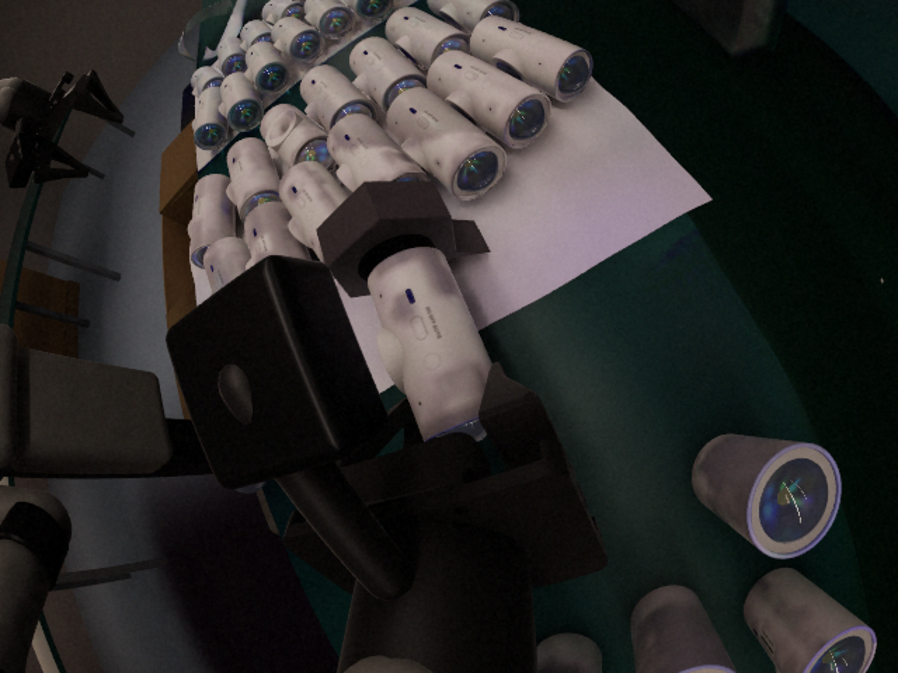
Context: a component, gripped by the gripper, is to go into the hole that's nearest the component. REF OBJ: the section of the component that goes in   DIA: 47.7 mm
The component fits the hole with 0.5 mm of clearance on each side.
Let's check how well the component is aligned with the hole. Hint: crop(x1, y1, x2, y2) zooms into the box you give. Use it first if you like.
crop(200, 200, 560, 560)
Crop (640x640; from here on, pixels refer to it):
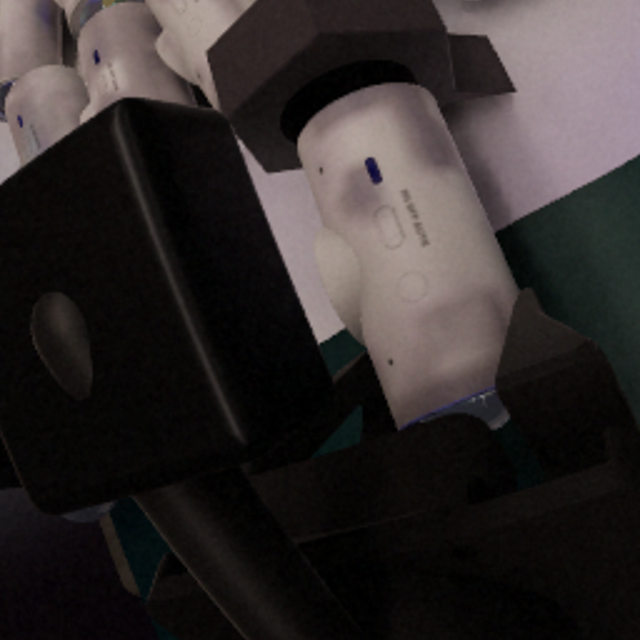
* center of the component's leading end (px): [366, 125]
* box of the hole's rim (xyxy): [279, 59, 416, 147]
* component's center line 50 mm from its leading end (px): [420, 261]
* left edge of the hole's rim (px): [282, 134]
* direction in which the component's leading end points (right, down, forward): [-0.36, -0.88, 0.30]
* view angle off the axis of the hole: 59°
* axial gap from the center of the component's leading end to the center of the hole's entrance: 10.7 mm
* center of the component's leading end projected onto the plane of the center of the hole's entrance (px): [355, 99]
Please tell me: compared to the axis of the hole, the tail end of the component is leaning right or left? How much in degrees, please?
left, 1°
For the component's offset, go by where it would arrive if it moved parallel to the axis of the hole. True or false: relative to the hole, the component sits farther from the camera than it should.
False
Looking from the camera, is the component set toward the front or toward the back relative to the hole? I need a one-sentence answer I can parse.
It is set toward the front.
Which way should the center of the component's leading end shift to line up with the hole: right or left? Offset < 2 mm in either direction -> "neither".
left
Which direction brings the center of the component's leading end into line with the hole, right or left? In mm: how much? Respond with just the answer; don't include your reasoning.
left, 2.9 mm
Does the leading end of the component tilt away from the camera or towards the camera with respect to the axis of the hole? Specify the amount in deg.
towards, 1°
